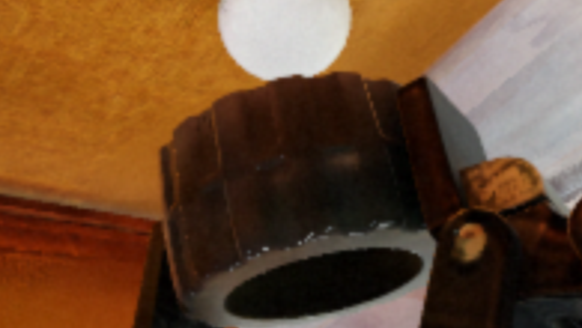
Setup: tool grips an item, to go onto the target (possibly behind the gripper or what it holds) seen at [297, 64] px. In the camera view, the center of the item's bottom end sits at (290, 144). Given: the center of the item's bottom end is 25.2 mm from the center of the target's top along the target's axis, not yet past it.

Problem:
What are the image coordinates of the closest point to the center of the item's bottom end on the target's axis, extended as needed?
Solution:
(319, 145)
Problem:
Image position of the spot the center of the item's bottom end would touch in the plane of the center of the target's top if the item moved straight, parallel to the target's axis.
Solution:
(270, 62)
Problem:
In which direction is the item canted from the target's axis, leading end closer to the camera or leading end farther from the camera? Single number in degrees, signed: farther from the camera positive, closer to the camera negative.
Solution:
-8
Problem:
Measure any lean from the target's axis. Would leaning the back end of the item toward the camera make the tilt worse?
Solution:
No
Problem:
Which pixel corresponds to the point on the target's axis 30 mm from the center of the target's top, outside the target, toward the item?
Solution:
(324, 162)
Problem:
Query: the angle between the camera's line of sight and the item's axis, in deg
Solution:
64
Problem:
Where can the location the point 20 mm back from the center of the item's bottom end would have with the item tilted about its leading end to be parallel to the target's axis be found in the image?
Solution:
(309, 224)
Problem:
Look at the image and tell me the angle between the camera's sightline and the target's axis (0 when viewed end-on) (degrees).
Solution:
50
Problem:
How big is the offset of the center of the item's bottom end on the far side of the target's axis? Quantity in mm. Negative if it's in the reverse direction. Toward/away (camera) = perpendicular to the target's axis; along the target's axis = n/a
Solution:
-3.2
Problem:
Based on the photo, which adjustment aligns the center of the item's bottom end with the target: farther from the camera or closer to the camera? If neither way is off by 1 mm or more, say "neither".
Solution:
farther
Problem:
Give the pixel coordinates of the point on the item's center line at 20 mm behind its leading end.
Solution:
(310, 230)
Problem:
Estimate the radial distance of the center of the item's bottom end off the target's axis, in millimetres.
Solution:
7.2
